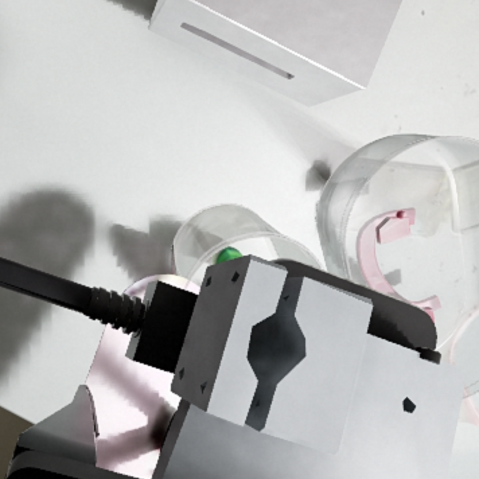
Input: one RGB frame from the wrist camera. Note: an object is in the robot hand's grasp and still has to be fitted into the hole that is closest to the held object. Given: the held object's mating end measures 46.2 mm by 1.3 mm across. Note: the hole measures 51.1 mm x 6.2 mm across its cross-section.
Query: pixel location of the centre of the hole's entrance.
(239, 51)
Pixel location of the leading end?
(182, 276)
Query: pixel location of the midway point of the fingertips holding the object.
(125, 411)
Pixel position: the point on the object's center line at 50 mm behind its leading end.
(142, 384)
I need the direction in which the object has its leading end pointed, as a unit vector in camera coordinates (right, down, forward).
[0.34, -0.94, -0.07]
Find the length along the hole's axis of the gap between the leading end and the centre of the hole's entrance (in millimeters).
93.2 mm
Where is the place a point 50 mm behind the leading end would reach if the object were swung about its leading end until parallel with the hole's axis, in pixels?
(140, 383)
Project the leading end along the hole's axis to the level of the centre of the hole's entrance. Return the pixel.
(264, 65)
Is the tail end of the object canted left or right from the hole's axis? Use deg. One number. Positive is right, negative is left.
+1
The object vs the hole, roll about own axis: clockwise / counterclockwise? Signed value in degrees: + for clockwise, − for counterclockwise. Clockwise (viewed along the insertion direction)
-1
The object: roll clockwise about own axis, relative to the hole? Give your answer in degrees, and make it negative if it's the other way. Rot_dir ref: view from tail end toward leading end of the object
-1
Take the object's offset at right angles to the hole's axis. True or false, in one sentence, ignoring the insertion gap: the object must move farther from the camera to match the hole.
False, it must not move farther from the camera.
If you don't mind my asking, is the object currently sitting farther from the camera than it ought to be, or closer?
farther
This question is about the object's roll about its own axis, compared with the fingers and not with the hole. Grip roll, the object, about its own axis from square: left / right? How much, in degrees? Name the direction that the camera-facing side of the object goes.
Right, 2°
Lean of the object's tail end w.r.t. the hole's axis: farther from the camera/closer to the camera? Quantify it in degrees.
Closer, 1°
